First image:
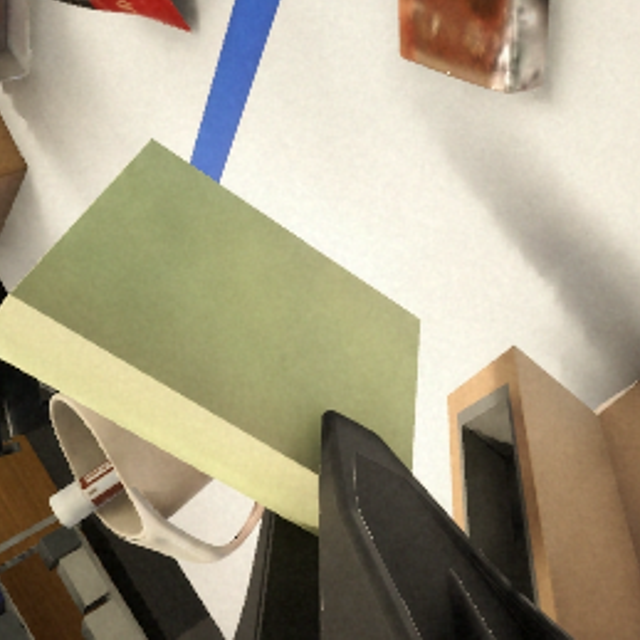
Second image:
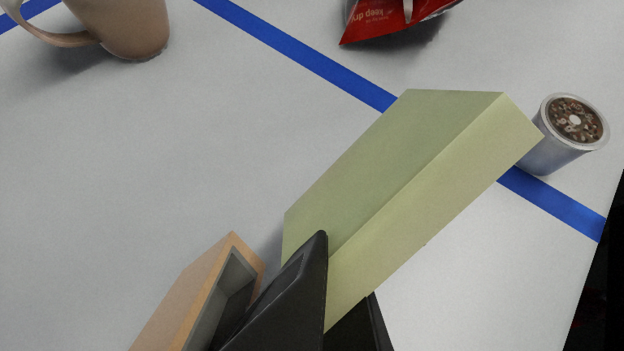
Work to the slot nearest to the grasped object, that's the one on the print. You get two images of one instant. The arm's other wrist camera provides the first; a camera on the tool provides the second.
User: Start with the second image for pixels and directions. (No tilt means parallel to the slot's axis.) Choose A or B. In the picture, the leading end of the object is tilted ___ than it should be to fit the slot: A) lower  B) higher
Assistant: A
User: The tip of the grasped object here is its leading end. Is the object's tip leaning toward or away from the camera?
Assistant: It's leaning toward the camera.
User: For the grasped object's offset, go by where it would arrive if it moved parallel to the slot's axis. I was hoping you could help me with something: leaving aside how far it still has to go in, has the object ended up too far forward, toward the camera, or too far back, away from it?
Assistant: back
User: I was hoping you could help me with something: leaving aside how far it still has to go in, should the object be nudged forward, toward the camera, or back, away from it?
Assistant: forward
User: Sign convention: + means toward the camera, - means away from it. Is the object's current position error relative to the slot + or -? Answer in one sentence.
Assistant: The error is -.
